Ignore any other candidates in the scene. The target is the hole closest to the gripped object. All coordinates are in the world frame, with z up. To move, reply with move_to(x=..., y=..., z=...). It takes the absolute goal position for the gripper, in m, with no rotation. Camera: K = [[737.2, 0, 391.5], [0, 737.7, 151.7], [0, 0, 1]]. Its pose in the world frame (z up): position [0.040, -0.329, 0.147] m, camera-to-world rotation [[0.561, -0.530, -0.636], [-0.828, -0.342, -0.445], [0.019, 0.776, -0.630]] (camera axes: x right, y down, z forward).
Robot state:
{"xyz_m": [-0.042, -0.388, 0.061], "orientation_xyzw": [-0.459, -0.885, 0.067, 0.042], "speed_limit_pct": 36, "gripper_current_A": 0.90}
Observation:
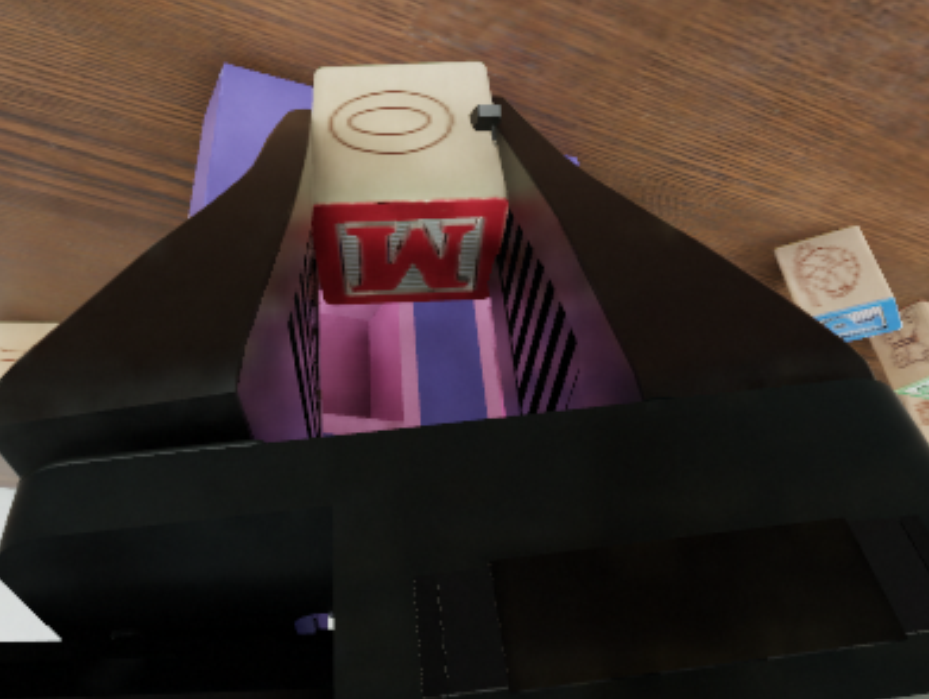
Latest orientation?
[-0.459, -0.885, 0.067, 0.042]
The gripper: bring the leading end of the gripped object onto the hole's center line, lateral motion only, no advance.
move_to(x=-0.042, y=-0.388, z=0.067)
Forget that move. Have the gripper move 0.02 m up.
move_to(x=-0.042, y=-0.388, z=0.081)
